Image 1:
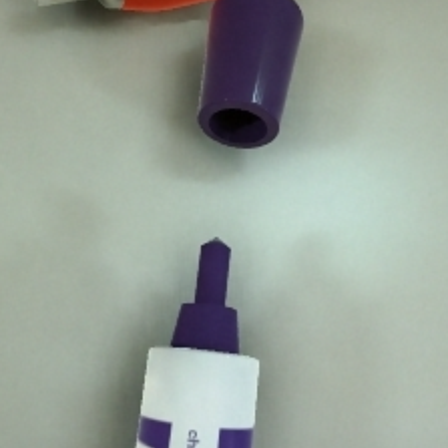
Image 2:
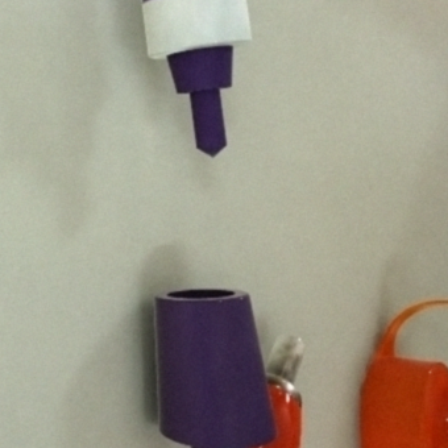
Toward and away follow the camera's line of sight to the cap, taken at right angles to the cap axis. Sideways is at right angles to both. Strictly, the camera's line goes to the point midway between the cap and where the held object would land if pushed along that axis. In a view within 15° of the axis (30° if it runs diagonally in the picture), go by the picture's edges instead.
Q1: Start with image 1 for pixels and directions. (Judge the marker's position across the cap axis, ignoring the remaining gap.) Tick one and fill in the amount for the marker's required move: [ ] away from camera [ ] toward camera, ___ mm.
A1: Away from camera, 4.9 mm
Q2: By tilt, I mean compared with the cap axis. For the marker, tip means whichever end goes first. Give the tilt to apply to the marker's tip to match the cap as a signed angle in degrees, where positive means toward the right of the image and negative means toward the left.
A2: +4°
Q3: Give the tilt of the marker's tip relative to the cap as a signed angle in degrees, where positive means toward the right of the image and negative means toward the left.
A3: -4°
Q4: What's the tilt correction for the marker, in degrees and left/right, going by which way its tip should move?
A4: 4° right
